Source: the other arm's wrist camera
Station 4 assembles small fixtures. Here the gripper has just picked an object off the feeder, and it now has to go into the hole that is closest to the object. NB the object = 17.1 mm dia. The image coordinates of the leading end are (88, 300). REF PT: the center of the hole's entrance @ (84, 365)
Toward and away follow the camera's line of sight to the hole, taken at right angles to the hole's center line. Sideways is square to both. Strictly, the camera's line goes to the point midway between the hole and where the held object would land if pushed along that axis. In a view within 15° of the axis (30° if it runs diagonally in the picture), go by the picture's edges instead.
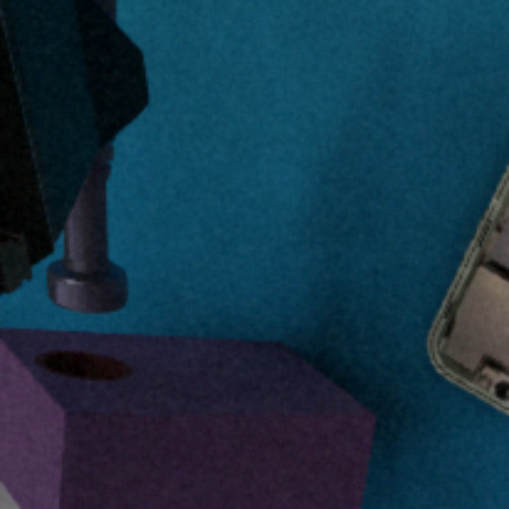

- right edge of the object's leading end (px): (128, 303)
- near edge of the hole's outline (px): (83, 377)
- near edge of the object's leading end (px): (88, 314)
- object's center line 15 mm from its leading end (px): (86, 243)
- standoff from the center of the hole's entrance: 17.4 mm
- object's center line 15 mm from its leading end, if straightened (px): (93, 242)
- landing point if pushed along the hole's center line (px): (84, 365)

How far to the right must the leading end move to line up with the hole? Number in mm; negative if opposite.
0.1

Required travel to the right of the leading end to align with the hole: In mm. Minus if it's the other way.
0.1

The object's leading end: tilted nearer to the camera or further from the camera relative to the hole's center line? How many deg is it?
7 deg further

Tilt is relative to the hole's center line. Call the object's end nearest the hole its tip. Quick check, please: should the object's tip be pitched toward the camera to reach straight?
Yes
